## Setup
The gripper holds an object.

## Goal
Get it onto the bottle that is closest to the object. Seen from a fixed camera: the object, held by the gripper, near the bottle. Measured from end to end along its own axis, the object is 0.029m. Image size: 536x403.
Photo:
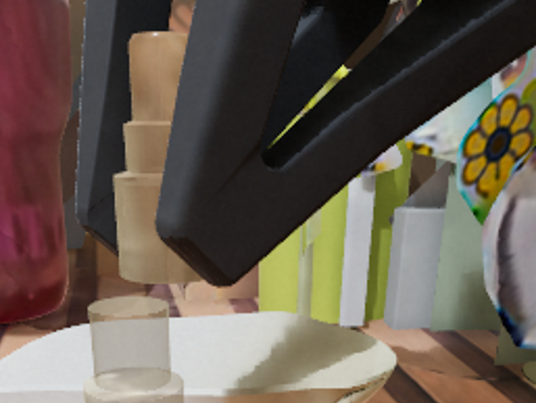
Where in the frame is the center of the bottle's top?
(128, 305)
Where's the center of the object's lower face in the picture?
(169, 273)
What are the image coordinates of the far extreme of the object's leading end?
(168, 264)
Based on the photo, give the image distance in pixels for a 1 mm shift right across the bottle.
7.6
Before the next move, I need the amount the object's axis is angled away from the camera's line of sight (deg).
79°
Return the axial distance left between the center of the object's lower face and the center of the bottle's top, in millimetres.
2.3 mm
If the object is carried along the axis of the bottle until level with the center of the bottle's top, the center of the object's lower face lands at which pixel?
(170, 290)
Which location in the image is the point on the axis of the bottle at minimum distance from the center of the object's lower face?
(127, 288)
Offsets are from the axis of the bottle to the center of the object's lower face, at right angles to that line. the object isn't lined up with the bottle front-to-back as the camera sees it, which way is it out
back, away from the camera
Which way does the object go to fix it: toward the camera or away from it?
Toward the camera, 7.9 mm.
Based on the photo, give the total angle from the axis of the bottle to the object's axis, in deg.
1°
